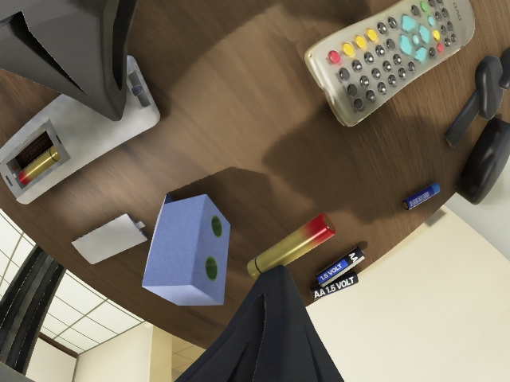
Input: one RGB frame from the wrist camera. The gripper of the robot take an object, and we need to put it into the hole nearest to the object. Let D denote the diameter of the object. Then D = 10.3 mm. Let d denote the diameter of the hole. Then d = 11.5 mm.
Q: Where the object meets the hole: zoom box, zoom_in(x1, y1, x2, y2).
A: zoom_in(150, 170, 310, 330)
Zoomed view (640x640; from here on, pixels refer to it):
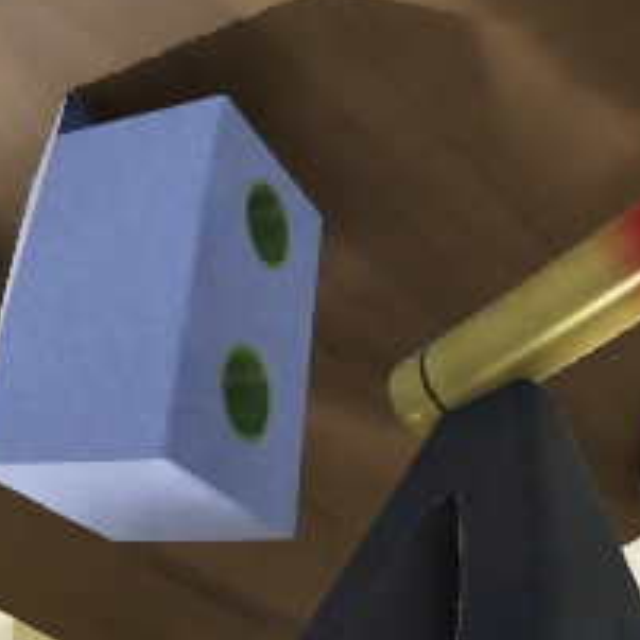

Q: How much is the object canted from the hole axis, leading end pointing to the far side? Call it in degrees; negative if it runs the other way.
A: 21
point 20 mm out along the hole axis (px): x=392, y=376
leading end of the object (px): x=414, y=404
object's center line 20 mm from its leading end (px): x=537, y=328
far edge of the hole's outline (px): x=268, y=391
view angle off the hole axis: 61°
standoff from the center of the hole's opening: 22.0 mm
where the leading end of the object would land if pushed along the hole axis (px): x=254, y=421

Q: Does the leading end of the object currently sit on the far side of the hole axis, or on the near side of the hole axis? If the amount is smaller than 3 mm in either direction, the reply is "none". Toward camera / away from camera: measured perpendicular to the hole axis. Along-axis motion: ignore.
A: none
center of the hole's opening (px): x=247, y=393
